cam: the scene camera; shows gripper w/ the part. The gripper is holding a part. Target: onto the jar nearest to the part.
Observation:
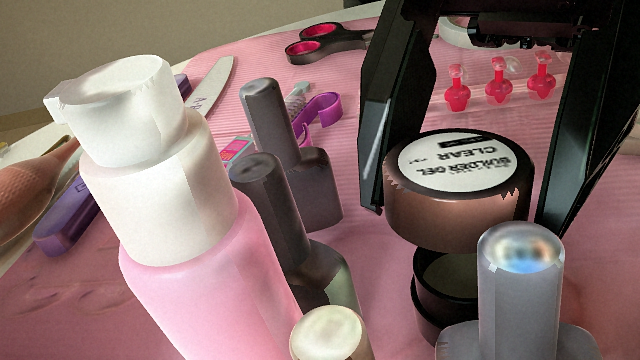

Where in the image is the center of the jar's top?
(466, 259)
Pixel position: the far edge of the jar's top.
(462, 223)
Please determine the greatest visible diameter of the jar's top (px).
111
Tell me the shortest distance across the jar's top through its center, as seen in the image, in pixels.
79
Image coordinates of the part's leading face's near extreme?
(458, 255)
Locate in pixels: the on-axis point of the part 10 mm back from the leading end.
(454, 177)
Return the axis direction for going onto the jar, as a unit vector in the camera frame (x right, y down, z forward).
[0.23, 0.79, 0.58]
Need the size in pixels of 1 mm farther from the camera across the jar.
2.4
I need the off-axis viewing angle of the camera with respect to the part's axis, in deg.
54
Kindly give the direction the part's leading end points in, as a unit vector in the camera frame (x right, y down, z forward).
[0.12, 0.84, 0.53]
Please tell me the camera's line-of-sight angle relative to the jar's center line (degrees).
43
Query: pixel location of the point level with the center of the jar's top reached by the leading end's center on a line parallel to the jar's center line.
(460, 275)
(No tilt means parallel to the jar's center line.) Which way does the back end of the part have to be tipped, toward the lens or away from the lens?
Toward the lens
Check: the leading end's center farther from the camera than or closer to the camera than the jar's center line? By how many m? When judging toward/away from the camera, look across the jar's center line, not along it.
0.0062 m closer
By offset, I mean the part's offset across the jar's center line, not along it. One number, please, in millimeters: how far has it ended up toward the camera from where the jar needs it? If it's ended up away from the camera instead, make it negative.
+6.2 mm
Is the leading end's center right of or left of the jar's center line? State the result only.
left
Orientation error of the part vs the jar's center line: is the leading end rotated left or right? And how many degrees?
5° left
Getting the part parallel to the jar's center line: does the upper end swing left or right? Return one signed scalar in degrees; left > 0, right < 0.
5
